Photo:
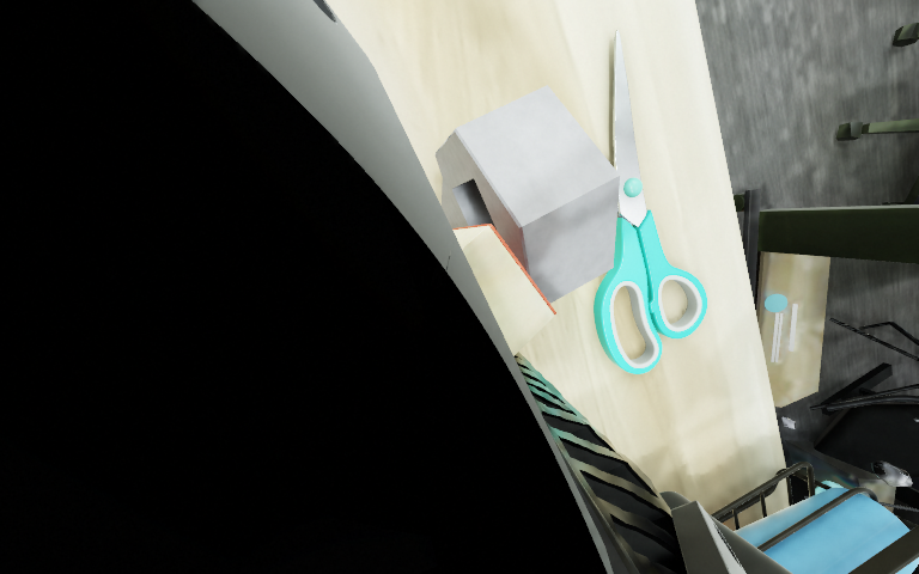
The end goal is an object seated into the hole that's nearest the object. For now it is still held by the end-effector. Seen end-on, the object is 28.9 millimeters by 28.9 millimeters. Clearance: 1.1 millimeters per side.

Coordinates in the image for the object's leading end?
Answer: (500, 267)
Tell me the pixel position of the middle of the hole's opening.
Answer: (480, 227)
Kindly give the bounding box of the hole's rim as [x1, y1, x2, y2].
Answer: [451, 178, 515, 272]
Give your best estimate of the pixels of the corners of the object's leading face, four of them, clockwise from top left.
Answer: (453, 228), (491, 222), (557, 313), (506, 297)
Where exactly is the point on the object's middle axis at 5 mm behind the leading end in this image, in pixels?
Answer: (487, 278)
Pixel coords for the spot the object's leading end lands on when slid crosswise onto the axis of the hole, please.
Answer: (464, 235)
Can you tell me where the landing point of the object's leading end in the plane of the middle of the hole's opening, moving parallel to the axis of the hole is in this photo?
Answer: (519, 256)
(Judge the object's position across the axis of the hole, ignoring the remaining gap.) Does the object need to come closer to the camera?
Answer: No.
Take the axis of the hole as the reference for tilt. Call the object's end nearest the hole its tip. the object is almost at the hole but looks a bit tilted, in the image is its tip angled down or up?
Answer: its tip is angled up.
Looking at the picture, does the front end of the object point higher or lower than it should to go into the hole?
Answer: higher
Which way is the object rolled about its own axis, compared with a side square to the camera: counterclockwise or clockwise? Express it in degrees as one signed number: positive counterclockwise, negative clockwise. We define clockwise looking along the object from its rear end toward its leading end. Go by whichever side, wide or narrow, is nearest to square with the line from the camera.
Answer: -20
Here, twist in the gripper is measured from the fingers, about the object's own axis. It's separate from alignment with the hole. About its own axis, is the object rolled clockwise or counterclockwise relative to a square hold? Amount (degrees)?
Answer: 0°
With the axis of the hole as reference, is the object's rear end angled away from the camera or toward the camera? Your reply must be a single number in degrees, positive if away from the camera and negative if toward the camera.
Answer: -3
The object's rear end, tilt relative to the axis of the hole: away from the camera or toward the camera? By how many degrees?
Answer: toward, 3°
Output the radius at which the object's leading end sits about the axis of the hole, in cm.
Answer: 2.67 cm
